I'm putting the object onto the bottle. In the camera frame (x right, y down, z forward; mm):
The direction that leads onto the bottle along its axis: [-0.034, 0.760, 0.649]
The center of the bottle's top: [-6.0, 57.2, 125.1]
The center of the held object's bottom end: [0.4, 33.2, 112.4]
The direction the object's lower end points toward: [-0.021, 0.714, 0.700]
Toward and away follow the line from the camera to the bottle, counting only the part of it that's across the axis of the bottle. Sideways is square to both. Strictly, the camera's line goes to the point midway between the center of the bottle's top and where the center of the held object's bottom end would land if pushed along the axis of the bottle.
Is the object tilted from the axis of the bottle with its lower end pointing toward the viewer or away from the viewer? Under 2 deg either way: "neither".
away
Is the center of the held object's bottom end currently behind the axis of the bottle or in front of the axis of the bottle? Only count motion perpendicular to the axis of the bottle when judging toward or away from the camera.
behind
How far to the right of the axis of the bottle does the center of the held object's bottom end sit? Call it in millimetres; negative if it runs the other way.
5.5
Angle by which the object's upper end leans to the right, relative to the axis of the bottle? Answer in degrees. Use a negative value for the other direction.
-1
